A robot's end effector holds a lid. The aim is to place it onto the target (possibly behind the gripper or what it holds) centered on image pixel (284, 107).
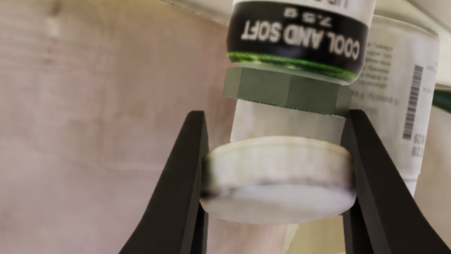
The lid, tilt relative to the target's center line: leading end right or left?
Left

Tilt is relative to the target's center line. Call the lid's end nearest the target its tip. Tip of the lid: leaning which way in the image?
Left

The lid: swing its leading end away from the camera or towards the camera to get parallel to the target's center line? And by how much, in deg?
Towards, 26°
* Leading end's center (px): (276, 165)
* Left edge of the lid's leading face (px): (199, 165)
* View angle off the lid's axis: 70°
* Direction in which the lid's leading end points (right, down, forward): [-0.02, -0.93, 0.36]
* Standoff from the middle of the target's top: 12.4 mm
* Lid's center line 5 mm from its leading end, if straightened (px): (272, 188)
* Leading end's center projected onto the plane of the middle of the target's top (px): (287, 107)
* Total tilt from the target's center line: 28°
